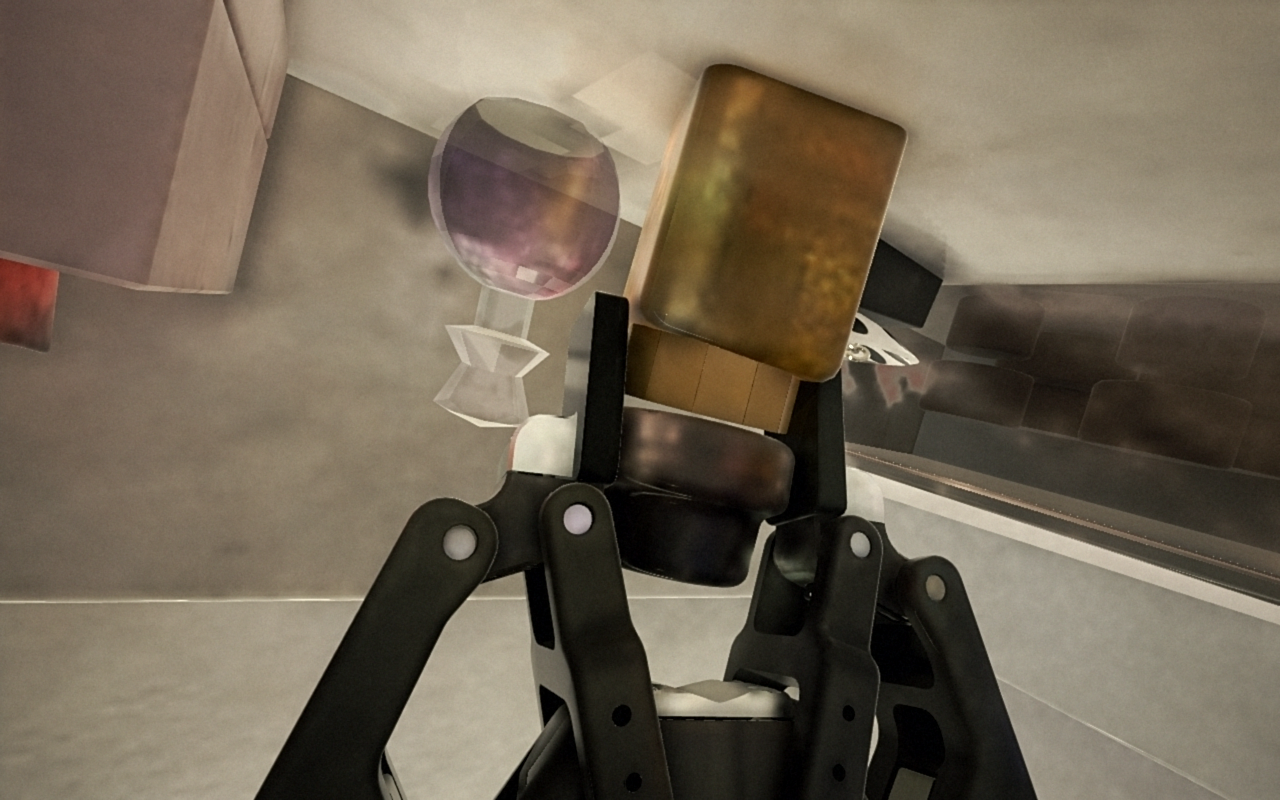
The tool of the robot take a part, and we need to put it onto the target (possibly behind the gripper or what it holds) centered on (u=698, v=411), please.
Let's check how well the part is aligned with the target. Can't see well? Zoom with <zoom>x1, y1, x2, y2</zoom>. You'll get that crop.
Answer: <zoom>540, 380, 850, 690</zoom>
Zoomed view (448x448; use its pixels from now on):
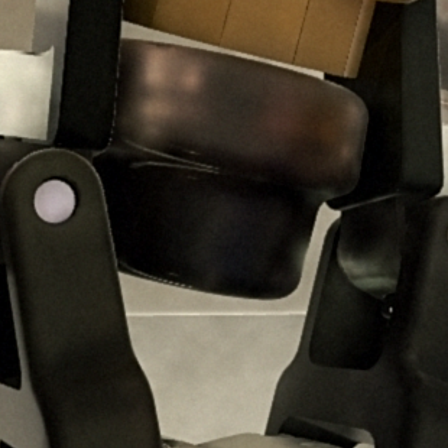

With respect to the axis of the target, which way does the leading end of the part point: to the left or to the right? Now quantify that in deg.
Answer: left, 3 degrees

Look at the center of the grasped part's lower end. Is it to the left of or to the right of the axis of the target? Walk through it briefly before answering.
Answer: Leading end at x=218, y=68, target at x=229, y=45
Gap along the axis ≈ 3.9 mm
Pushed straight on, it lands at x=224, y=44
Its miss has a component of 4.7 px to the left
Scale that way ≈ 6.55 px/mm
Offset = 4.7 / 6.55 = 0.7 mm
So: left

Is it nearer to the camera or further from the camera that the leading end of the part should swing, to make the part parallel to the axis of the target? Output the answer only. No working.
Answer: nearer
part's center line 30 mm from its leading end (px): x=179, y=266
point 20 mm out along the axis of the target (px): x=197, y=171
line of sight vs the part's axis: 83 degrees
